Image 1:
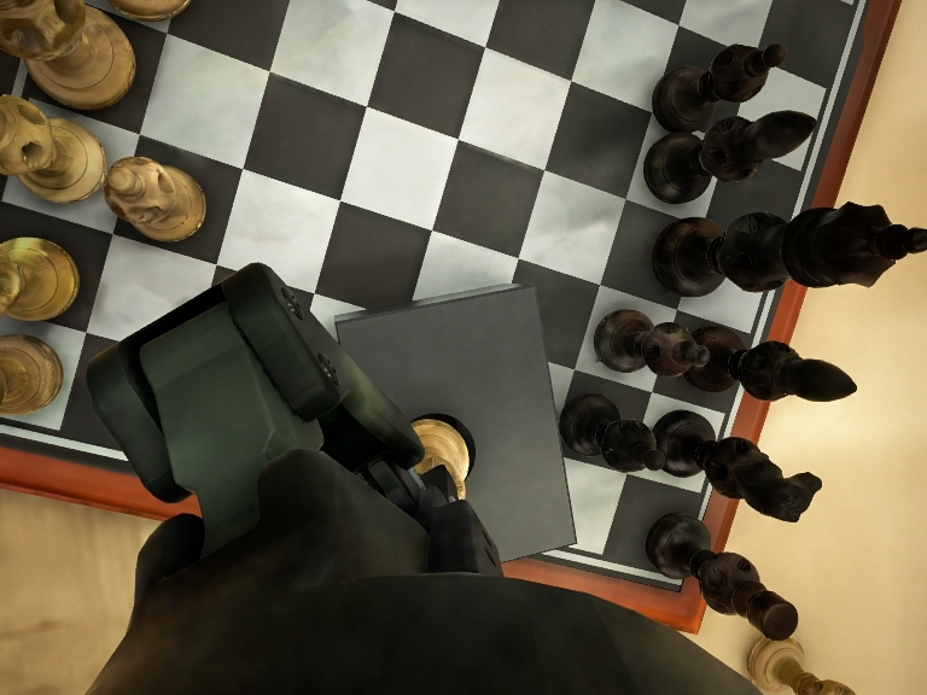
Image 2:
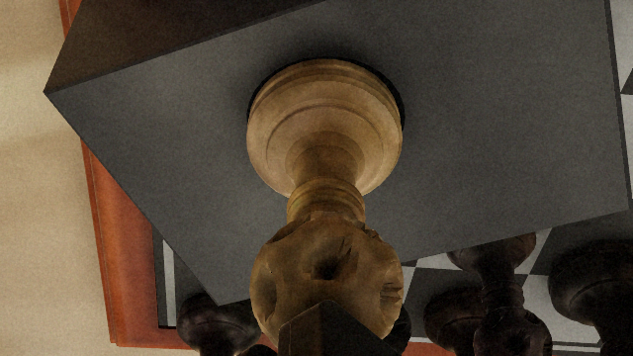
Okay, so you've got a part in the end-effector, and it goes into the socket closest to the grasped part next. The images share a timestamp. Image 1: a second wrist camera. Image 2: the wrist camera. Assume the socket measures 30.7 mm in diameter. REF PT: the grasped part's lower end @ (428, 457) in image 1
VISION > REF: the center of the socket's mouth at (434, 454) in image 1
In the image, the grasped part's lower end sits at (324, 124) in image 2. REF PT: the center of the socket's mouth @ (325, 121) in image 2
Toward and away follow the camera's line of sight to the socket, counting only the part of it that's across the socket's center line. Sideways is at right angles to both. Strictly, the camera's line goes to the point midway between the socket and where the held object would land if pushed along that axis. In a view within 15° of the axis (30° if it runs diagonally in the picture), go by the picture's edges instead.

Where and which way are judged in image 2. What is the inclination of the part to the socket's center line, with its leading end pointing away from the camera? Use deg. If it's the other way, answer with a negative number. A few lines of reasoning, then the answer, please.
Leading end at (324, 124)
30 mm back along its center line: (327, 227)
If it were straight, that would be at (325, 247)
The difference has a component of 18.1 px closer to the camera
At about 4.15 px/mm, that's 18.1 / 4.15 = 4.4 mm
Its rear end leans asin(4.4 / 30) = 8° that way, so its leading end points farther from the camera
So: 8
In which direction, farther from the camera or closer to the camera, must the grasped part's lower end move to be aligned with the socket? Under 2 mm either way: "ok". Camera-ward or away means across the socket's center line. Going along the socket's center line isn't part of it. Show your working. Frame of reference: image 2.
Image 2: leading end at (324, 124), socket at (325, 121)
Image 1: leading end at (428, 457), socket at (434, 454)
Let g be the gap along the axis, d the offset away from image 2's camera, and s the offset to the right in image 2
s ≈ -0.4 mm
In image 2 it looks 0.5 mm out along the axis: 0.65 g + 0.76 d = 0.5
In image 1 it looks -2.3 mm across the axis (right is positive): 0.77 d + 0.64 s = -2.3
Solving: g = 3.9 mm, d = -2.7 mm
So: Farther
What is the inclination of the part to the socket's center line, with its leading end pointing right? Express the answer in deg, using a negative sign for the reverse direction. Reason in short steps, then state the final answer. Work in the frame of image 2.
Leading end at (324, 124)
30 mm back along its center line: (327, 227)
If it were straight, that would be at (325, 247)
The difference has a component of 2.5 px right
At about 6.37 px/mm, that's 2.5 / 6.37 = 0.4 mm
Its rear end leans asin(0.4 / 30) = 1° that way, so its leading end points left
So: -1
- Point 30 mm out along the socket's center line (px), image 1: (448, 478)
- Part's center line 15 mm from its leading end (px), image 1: (428, 467)
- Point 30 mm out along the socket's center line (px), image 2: (327, 239)
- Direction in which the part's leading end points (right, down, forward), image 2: [-0.01, -0.59, 0.80]
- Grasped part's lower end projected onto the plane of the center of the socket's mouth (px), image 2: (323, 110)
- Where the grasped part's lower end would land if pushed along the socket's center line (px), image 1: (426, 454)
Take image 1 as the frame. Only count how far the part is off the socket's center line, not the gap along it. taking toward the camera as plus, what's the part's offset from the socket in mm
+1.4 mm
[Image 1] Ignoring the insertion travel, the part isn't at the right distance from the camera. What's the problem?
It's too close to the camera.
